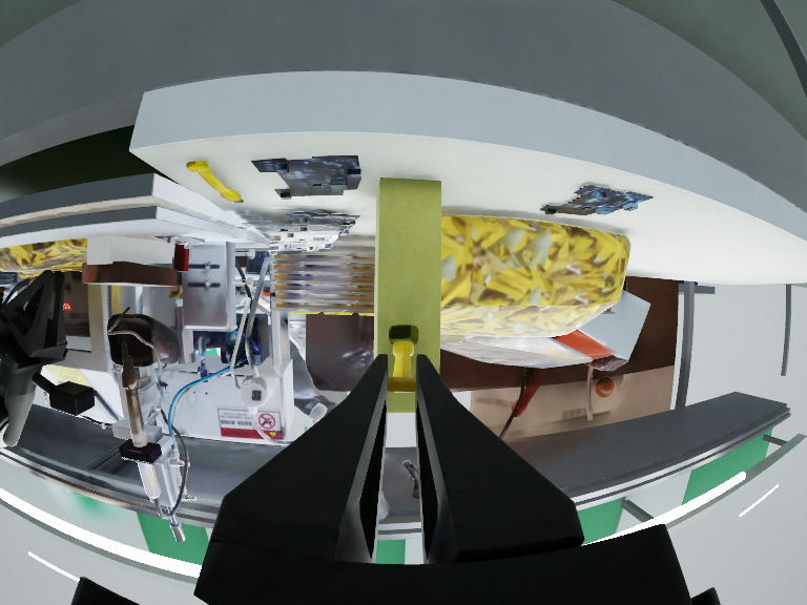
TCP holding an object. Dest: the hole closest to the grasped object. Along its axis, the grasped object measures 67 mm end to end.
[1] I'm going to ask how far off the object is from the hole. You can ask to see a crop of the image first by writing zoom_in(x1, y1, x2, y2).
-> zoom_in(350, 280, 460, 390)
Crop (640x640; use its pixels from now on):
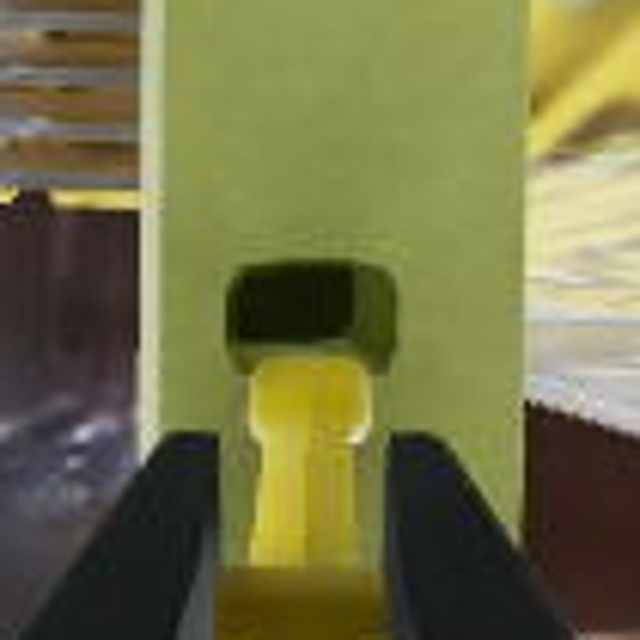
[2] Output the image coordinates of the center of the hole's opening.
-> [312, 320]
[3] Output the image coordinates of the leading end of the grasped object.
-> [311, 362]
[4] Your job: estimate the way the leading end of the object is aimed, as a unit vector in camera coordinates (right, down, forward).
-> [0.01, -0.11, 0.99]
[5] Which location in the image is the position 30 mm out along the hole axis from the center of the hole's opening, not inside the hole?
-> [362, 363]
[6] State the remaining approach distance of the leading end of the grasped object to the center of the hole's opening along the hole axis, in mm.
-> Unclear when looking along the axis: probably 0 to 17 mm. A look from the side would settle it.
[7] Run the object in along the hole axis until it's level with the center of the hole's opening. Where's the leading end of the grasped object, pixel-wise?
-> [308, 359]
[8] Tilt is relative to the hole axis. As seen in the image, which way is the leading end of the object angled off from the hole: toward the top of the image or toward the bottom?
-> top
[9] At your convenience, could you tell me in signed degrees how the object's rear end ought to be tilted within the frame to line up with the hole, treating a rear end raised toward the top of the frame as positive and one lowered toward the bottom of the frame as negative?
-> +5°
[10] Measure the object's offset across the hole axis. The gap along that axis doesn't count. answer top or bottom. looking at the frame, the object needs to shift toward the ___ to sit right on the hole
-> top
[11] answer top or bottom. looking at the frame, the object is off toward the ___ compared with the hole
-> bottom
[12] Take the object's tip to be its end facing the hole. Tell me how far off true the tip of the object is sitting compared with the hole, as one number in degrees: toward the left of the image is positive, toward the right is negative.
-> -7°
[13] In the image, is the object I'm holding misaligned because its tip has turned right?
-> Yes
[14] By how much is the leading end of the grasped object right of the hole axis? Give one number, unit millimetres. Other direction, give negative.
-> 0
